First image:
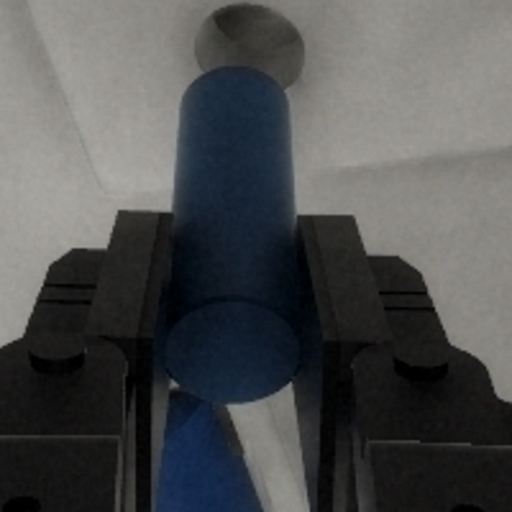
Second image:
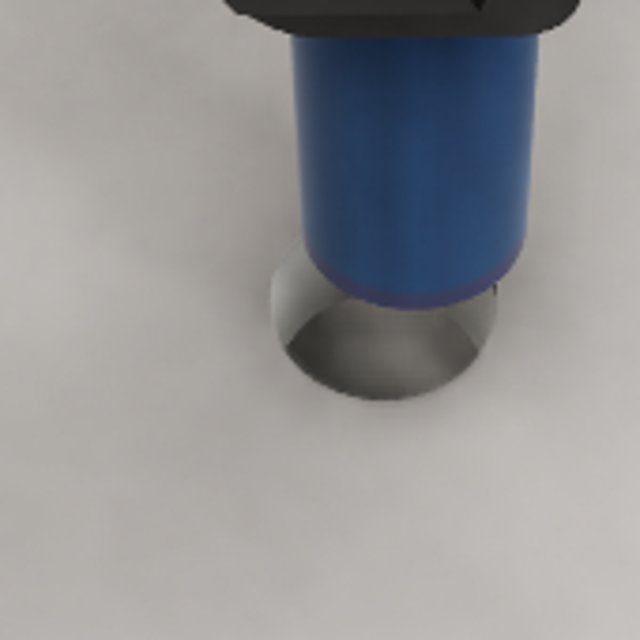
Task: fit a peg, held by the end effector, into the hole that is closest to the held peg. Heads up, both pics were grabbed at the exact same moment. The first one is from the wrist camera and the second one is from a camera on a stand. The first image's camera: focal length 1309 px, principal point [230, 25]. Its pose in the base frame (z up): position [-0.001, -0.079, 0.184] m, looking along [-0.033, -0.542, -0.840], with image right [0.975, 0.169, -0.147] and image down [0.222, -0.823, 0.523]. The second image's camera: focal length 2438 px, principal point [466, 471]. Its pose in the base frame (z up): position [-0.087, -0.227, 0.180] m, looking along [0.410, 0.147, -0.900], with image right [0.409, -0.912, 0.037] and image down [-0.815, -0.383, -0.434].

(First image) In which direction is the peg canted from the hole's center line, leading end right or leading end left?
left
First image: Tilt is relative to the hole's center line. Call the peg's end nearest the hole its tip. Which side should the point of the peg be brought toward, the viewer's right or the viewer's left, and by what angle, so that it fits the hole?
The viewer's right, 7°
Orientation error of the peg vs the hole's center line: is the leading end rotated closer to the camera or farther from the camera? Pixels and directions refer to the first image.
farther
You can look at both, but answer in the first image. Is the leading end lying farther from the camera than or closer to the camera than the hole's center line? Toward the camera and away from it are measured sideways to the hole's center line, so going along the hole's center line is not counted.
farther
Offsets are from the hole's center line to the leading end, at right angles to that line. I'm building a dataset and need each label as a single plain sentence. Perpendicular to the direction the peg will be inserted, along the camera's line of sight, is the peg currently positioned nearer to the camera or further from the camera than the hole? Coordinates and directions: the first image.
It is positioned further from the camera.
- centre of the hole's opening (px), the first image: [249, 52]
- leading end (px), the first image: [234, 111]
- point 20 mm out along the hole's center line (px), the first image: [229, 130]
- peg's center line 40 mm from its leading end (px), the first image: [234, 292]
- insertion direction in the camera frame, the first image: [0.15, -0.52, 0.84]
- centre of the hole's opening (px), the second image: [383, 300]
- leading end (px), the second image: [414, 226]
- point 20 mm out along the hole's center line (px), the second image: [385, 154]
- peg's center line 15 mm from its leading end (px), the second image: [412, 77]
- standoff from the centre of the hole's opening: 12 mm
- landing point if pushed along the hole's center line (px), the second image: [411, 311]
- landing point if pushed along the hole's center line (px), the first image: [246, 64]
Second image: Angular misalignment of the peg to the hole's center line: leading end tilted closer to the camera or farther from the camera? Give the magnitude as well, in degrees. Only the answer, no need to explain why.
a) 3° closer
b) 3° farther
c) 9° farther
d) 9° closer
d
